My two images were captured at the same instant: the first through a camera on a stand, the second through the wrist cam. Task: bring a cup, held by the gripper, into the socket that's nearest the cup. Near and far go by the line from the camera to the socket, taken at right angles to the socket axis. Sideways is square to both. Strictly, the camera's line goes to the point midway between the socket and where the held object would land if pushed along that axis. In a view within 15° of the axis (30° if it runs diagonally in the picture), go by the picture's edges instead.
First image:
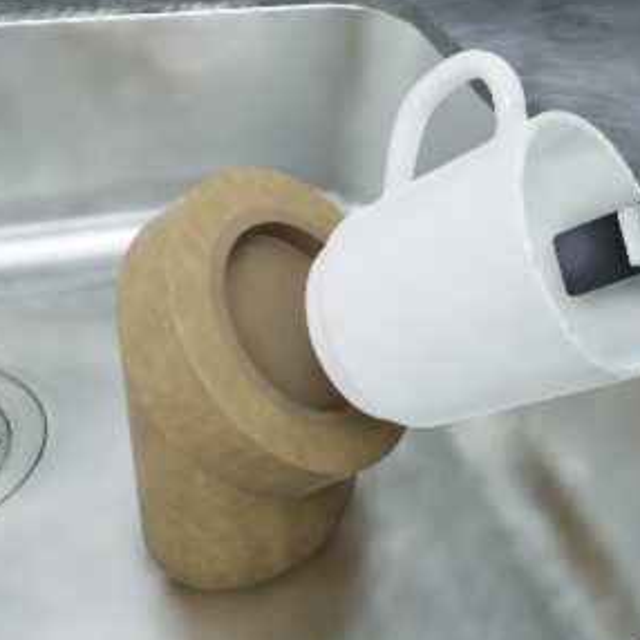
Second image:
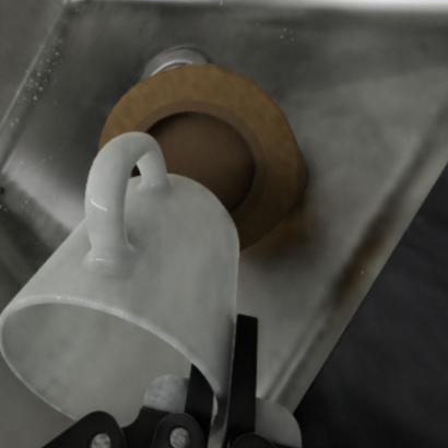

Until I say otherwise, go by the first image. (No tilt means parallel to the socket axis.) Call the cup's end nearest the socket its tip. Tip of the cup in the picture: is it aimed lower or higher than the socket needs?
higher
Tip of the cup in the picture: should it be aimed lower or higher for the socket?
lower
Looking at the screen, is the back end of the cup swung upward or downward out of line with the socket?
downward
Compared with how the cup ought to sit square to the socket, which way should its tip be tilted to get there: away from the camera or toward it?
Toward it
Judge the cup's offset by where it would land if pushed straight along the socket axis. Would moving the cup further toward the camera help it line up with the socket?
No
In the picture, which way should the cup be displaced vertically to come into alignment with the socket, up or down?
Up
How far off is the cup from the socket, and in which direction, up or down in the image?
15 mm down
